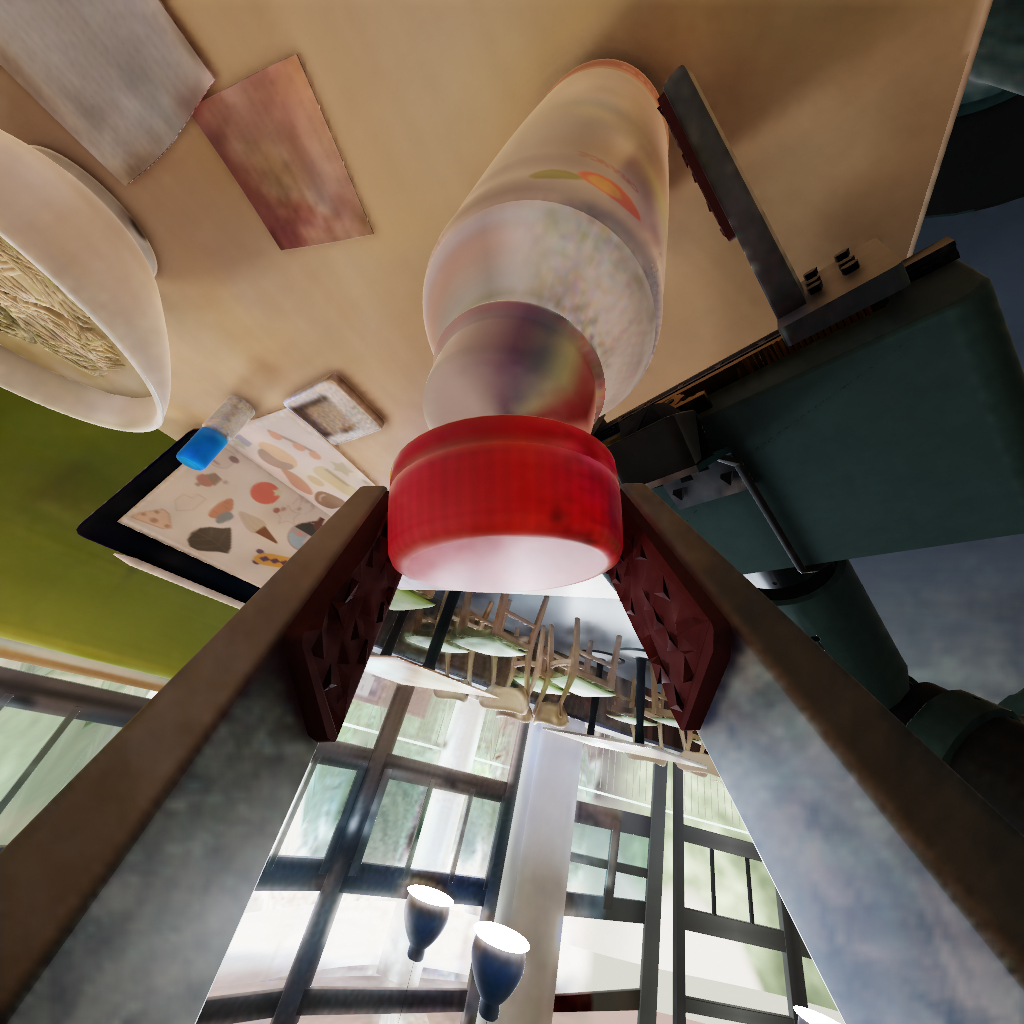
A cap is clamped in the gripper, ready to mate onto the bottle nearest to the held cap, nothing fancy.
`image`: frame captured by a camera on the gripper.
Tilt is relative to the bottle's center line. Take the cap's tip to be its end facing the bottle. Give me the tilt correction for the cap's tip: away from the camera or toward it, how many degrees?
Away from the camera, 5°
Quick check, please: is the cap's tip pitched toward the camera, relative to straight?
Yes
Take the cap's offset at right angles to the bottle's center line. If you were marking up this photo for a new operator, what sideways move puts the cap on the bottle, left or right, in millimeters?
Left, 3.6 mm
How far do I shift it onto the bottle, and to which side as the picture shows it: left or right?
3.6 mm to the left
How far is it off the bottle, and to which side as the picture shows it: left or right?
3.6 mm to the right
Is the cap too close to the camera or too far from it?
Too close
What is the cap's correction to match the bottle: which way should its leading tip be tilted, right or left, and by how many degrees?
Right, 16 degrees
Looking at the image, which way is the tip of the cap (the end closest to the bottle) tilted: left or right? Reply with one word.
left
